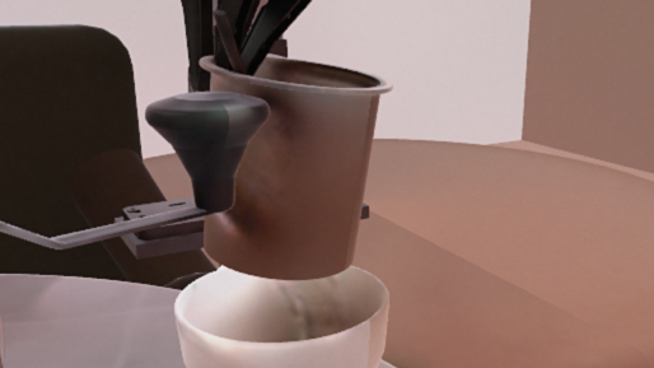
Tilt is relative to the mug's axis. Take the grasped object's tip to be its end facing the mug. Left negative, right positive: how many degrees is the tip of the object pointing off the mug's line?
-8°

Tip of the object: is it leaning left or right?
Left.

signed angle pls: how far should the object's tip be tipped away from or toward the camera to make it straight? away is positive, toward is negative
-2°

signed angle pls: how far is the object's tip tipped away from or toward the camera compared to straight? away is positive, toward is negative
+2°

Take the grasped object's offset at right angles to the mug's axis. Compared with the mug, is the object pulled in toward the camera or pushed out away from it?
Pushed out

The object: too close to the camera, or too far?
Too far
